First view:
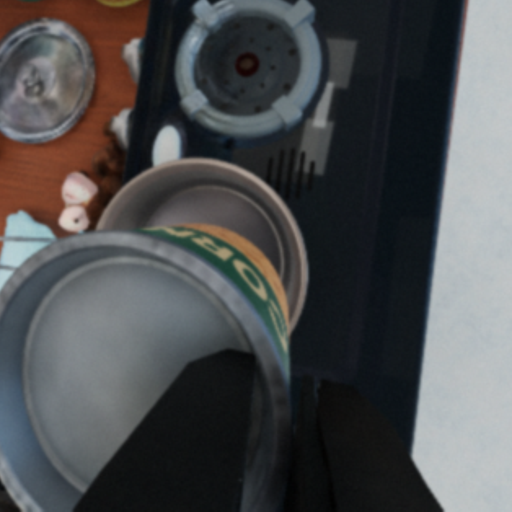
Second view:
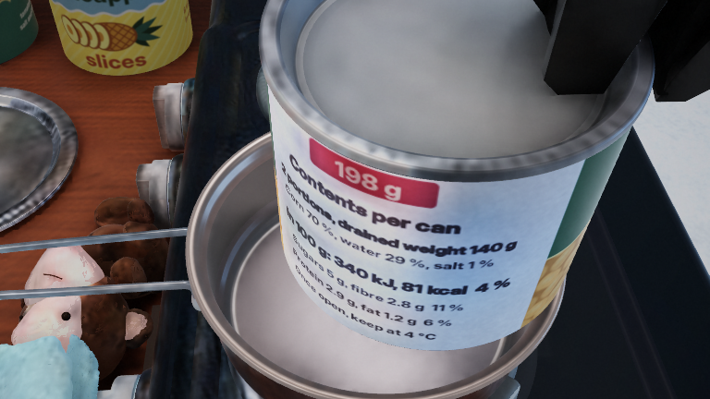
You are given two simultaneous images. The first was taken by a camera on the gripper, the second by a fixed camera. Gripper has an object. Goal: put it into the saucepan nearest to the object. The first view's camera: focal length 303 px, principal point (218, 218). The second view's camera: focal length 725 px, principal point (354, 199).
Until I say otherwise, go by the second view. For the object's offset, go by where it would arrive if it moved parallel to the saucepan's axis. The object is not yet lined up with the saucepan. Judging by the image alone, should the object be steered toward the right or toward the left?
Toward the left
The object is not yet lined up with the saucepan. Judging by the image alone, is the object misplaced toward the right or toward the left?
Toward the right
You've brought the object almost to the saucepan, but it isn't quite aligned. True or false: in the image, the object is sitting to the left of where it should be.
False
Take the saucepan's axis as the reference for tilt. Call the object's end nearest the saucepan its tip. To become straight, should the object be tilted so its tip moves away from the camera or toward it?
It should be tilted so its tip moves toward the camera.
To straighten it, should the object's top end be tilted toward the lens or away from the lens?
Away from the lens, 4.9 degrees.
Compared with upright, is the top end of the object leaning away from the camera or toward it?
toward
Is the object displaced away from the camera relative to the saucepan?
No
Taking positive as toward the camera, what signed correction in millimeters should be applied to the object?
-10 mm
